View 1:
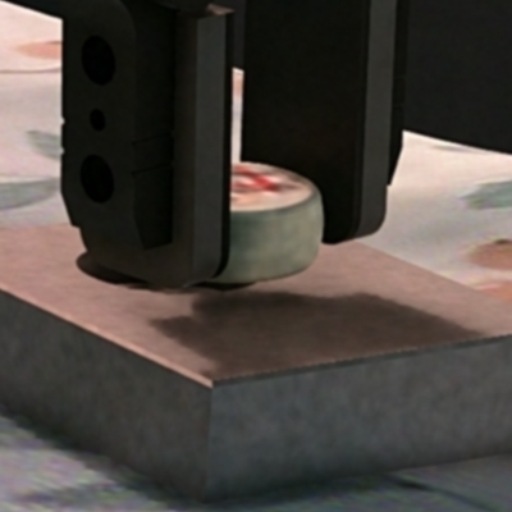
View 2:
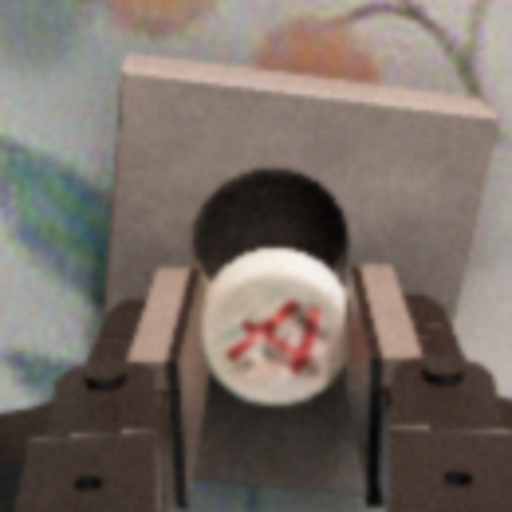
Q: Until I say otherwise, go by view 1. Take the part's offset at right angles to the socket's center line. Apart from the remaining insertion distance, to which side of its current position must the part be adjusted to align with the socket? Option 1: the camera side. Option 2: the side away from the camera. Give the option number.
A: 2
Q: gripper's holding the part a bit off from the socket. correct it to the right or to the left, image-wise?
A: to the left
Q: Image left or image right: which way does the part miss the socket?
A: Image right
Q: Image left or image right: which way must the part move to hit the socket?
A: Image left
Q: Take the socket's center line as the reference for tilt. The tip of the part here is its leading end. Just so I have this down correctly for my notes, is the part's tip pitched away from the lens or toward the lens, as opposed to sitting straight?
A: Away
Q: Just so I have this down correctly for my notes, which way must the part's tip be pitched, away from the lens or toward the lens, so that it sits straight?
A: Toward
